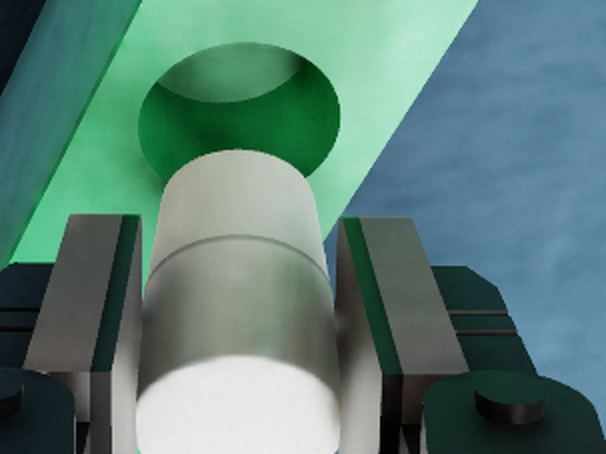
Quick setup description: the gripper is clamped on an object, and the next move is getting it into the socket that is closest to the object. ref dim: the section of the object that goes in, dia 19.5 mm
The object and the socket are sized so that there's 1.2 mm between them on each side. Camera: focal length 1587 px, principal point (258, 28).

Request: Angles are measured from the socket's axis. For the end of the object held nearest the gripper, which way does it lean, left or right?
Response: left

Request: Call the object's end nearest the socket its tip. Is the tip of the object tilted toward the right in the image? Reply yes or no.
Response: yes

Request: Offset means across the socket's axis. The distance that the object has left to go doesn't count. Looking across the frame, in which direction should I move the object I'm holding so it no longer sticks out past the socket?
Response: To the right.

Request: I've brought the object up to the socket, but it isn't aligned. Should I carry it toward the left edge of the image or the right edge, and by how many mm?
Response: The right edge, 1 mm

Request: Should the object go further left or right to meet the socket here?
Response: right

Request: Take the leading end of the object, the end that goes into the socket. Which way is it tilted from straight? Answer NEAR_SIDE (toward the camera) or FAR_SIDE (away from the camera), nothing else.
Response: NEAR_SIDE

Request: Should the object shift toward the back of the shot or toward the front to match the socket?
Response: Toward the front

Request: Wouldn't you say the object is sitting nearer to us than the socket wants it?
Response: No
